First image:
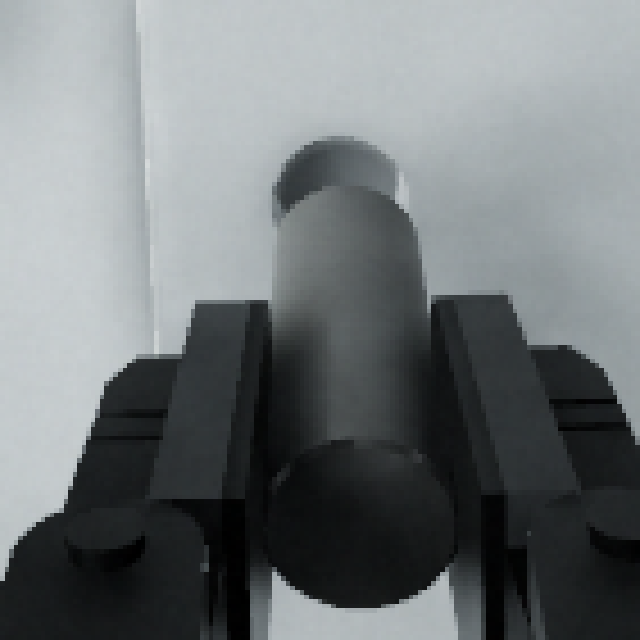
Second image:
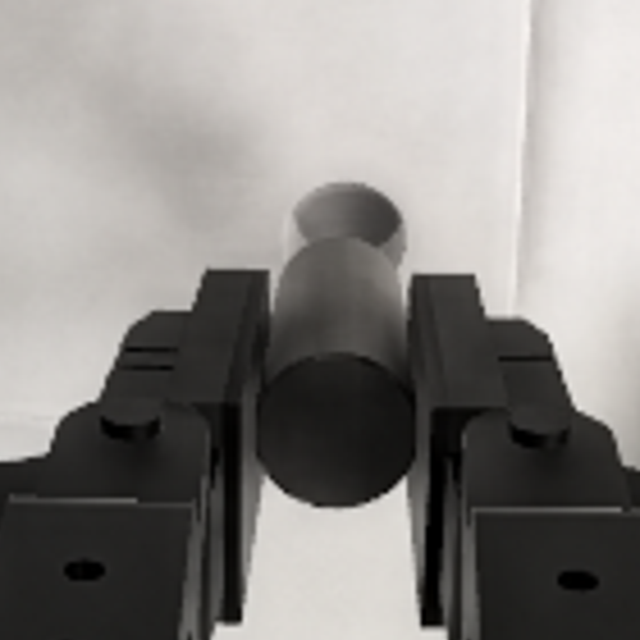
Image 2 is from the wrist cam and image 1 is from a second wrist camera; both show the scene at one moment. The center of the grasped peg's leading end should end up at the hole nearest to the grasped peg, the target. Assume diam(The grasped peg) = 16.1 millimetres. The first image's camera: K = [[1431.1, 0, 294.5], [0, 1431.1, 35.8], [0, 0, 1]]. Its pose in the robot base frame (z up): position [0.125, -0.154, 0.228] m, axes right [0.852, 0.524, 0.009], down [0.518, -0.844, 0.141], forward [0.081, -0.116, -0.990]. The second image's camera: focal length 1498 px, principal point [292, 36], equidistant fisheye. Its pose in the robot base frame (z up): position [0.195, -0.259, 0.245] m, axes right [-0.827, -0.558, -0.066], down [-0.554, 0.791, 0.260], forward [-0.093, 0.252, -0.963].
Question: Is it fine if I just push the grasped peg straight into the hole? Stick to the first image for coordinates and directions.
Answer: No. Tilt the grasped peg's back end 10° up in the image, pivoting on its leading end. Then guide it straight in.
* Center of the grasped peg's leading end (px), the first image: [346, 249]
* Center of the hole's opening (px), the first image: [339, 203]
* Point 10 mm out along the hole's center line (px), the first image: [343, 225]
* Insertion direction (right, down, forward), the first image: [-0.01, -0.14, 0.99]
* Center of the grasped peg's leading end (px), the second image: [339, 297]
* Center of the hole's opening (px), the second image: [344, 239]
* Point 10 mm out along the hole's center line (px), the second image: [341, 268]
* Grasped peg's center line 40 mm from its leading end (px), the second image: [336, 402]
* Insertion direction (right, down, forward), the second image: [0.07, -0.26, 0.96]
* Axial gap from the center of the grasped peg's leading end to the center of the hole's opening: 19.3 mm
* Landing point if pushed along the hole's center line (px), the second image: [344, 238]
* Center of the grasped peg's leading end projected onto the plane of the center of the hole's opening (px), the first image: [339, 204]
